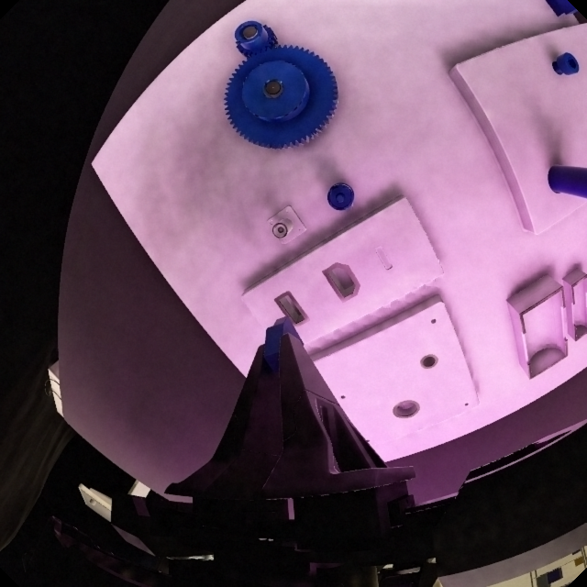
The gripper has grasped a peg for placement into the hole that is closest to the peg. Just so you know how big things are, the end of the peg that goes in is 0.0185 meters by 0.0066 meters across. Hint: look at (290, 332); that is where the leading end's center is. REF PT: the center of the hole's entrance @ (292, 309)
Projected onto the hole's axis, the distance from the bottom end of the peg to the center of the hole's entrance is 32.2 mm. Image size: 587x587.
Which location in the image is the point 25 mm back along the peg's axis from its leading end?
(278, 361)
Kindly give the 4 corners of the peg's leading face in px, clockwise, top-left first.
(276, 319), (287, 315), (304, 344), (293, 347)
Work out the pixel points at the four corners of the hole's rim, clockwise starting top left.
(278, 300), (288, 294), (305, 319), (295, 324)
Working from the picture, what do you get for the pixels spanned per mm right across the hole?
1.6
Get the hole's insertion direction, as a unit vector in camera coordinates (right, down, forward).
[0.20, -0.41, 0.89]
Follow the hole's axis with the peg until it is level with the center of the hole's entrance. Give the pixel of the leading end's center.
(301, 304)
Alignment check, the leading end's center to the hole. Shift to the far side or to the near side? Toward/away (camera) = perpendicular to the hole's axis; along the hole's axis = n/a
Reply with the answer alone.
Far side
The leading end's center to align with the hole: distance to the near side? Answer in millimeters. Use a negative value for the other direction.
-6.3
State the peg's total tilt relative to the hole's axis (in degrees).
1°
